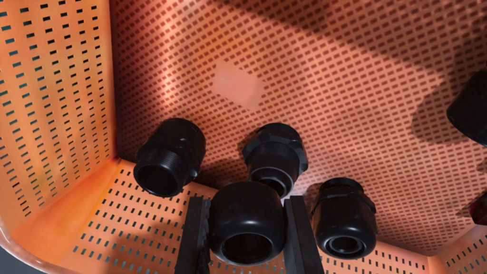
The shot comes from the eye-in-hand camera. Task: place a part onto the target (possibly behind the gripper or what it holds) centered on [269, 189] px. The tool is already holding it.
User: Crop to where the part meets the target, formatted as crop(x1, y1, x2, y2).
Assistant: crop(170, 140, 300, 270)
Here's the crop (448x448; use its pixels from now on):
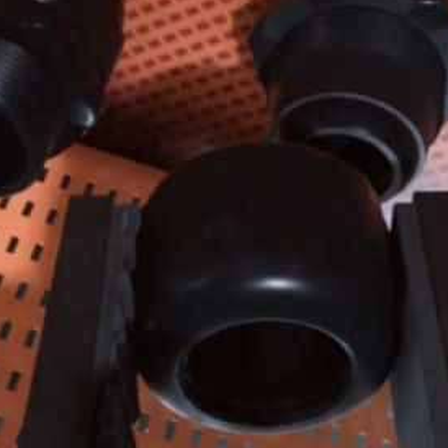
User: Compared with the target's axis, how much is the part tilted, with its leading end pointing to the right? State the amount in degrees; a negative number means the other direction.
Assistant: -12.0
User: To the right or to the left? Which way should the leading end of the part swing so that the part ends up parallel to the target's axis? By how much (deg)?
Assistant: right, 12.0 degrees
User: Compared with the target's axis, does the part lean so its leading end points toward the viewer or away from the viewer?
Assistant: away
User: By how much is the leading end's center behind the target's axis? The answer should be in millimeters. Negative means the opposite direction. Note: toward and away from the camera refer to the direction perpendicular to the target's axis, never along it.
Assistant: -0.6
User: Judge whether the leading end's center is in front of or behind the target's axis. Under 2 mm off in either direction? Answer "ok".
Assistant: ok
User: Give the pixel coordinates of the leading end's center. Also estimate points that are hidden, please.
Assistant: (262, 226)
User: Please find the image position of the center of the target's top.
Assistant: (343, 169)
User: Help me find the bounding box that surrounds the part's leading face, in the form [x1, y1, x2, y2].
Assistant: [141, 138, 382, 302]
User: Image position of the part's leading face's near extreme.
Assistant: (275, 138)
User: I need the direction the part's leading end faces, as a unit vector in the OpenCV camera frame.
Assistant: [-0.02, -0.58, 0.81]
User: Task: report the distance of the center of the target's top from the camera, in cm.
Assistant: 17.5 cm
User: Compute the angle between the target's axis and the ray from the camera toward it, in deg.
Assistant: 48.2 degrees
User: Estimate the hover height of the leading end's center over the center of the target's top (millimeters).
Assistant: 15.8 mm
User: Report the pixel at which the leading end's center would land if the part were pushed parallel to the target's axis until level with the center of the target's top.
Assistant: (279, 153)
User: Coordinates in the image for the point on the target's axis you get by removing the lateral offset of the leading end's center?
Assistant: (330, 244)
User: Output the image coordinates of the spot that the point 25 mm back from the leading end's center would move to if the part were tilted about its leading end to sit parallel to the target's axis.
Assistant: (228, 367)
